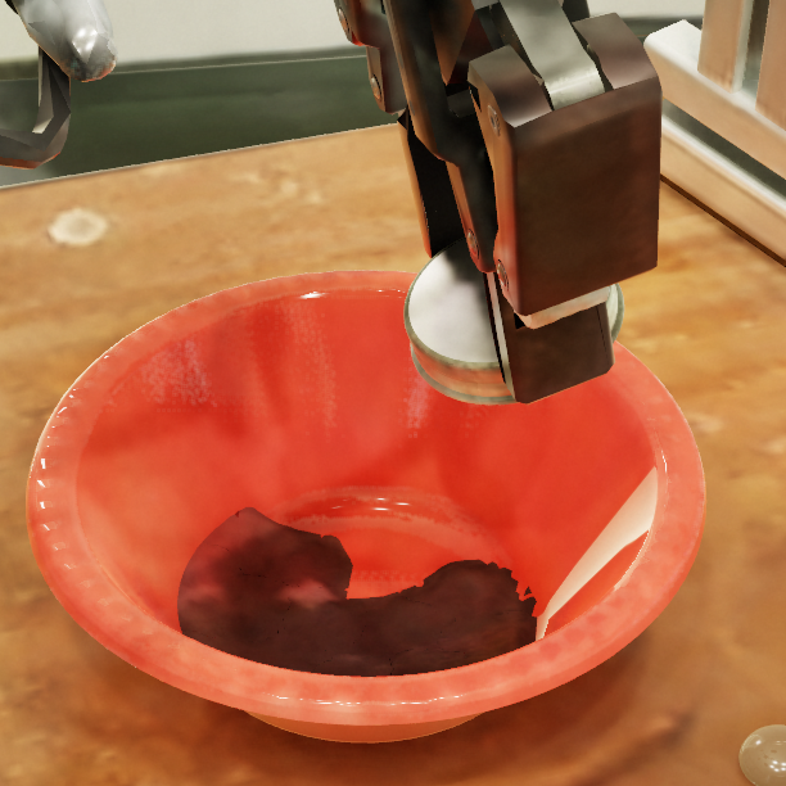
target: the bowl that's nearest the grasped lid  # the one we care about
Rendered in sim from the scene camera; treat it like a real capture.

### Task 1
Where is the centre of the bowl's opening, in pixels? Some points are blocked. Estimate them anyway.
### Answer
[364, 464]
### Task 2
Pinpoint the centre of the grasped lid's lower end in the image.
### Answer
[517, 327]
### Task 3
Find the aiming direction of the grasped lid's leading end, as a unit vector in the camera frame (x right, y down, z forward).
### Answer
[0.27, 0.68, 0.68]
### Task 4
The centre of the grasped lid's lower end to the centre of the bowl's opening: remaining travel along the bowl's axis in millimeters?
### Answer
41 mm
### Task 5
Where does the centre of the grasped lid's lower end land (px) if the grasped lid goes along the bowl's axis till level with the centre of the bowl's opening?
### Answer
[508, 473]
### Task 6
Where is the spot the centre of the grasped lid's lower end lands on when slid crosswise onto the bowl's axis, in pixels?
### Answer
[366, 317]
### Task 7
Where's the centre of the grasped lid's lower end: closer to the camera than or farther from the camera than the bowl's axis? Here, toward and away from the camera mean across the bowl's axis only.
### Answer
Closer
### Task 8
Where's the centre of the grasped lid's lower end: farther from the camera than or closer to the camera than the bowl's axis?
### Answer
Closer
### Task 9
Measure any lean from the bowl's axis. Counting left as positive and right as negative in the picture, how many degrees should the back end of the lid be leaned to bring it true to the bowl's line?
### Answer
-16°
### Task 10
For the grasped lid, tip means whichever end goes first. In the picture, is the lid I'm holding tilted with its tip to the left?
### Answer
No
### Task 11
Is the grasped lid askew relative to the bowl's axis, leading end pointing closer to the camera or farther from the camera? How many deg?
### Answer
Farther, 6°
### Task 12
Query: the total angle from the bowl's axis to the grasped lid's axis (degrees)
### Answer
17°
